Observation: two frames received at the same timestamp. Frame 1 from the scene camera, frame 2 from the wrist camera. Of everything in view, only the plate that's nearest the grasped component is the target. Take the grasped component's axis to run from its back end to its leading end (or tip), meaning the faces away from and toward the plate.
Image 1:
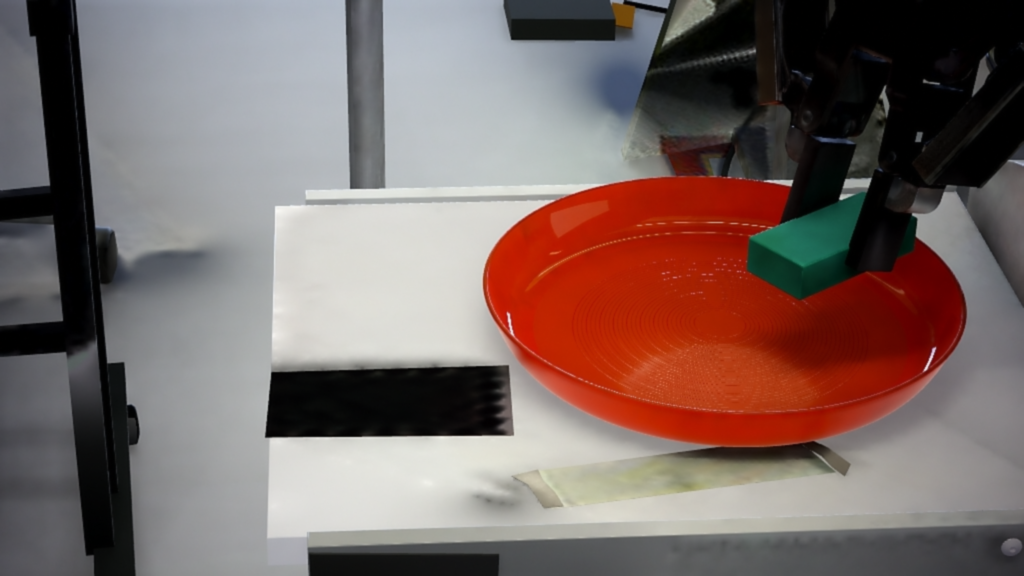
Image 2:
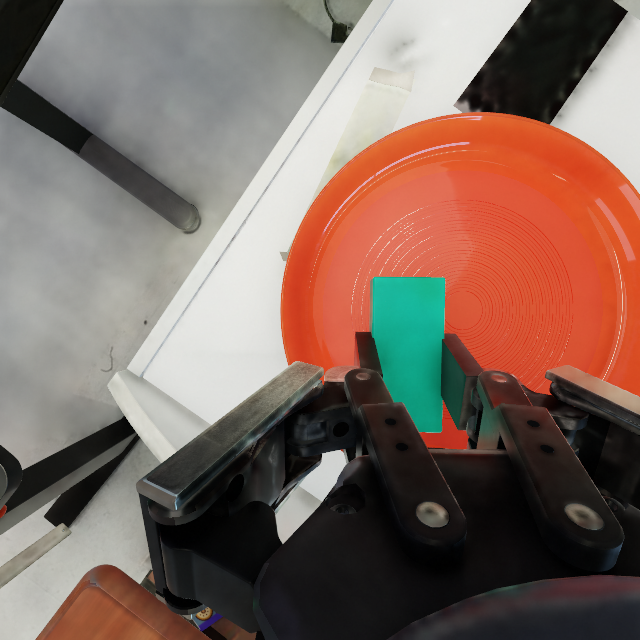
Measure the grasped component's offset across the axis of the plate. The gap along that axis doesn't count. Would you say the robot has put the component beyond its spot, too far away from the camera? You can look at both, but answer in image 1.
No
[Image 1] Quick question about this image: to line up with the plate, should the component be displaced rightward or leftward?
It should be displaced leftward.
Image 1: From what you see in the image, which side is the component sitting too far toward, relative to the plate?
The right
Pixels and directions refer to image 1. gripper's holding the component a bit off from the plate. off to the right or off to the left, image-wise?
to the right
